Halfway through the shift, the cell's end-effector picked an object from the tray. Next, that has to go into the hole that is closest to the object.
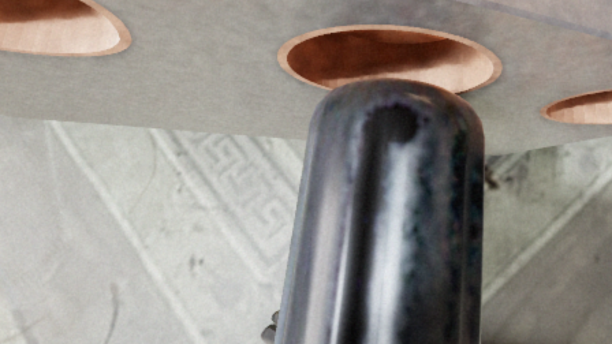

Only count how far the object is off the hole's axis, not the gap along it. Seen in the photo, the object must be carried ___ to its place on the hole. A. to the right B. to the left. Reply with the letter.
B
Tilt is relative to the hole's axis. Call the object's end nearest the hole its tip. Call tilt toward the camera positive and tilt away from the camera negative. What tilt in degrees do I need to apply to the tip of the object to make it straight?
+2°
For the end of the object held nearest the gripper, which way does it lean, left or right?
left
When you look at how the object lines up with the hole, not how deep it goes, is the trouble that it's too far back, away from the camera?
Yes
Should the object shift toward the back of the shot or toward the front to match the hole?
Toward the front
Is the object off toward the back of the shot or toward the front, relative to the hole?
Toward the back
